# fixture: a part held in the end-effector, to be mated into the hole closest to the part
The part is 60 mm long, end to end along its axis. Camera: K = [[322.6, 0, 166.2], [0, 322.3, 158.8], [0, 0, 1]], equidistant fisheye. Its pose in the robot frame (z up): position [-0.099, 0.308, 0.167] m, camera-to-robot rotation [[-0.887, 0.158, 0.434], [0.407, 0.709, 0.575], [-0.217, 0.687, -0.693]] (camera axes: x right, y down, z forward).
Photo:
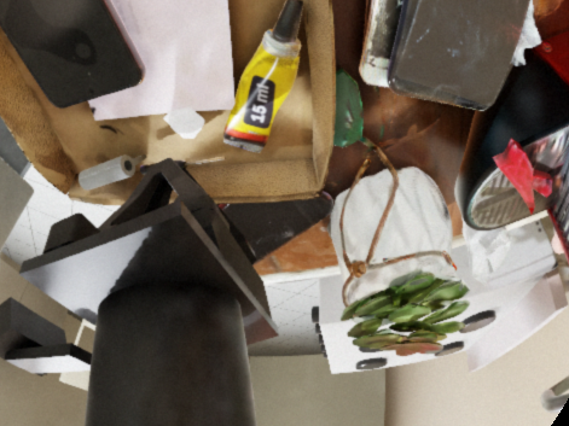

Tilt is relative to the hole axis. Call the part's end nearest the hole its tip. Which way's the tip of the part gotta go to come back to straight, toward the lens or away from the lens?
Toward
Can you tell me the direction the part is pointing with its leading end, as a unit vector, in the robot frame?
[0.98, 0.10, -0.16]
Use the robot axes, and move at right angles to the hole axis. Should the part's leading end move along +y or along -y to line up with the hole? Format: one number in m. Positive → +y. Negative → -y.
-0.0086
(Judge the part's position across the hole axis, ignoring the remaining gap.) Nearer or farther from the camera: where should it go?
nearer
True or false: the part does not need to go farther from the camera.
True
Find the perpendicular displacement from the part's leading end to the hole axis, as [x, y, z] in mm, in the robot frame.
[1.4, -8.6, 2.4]
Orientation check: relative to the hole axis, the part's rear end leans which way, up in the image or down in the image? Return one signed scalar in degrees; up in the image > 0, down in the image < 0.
-8
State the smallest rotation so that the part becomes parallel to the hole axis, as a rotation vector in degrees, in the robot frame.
[1, -9, 3]
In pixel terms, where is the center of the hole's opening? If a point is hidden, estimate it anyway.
[128, 165]
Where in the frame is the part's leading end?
[142, 169]
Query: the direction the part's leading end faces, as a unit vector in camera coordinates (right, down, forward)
[-0.79, 0.12, 0.60]
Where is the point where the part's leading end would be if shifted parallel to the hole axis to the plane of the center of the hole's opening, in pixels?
[137, 171]
